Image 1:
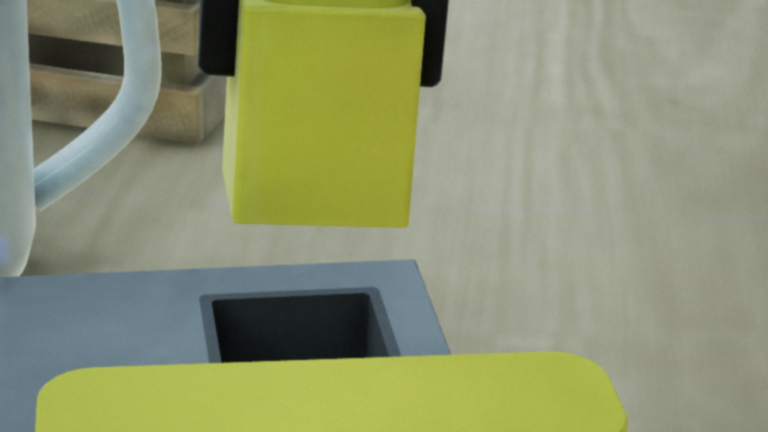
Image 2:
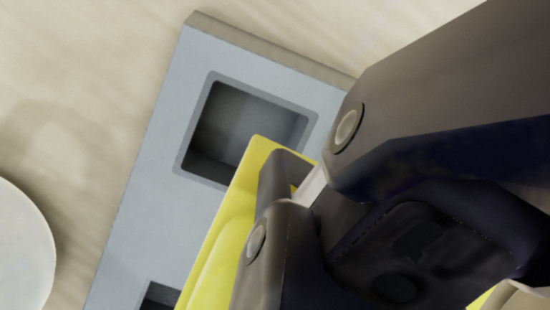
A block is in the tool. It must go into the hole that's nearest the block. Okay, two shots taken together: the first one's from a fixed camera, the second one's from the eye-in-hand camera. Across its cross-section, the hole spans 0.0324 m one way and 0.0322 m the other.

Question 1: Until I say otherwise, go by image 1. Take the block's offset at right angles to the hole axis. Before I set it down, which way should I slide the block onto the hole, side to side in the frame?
Left
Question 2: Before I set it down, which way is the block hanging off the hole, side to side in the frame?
Right
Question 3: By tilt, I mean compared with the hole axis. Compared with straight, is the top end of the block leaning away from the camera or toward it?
Away
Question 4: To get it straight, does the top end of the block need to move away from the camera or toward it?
Toward
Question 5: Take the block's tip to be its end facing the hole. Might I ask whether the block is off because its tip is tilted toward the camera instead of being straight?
Yes
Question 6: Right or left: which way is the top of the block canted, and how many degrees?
Right, 2 degrees
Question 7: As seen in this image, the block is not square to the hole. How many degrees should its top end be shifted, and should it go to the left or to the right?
2 degrees, to the left
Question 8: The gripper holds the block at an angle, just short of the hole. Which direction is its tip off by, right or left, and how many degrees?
Left, 2 degrees
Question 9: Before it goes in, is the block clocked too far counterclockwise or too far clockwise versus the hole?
clockwise
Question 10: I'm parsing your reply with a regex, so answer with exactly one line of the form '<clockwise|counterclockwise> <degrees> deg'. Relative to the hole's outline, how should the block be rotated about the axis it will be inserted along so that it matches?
counterclockwise 2 deg
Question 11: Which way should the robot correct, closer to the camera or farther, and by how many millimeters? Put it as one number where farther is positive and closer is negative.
+12.1 mm
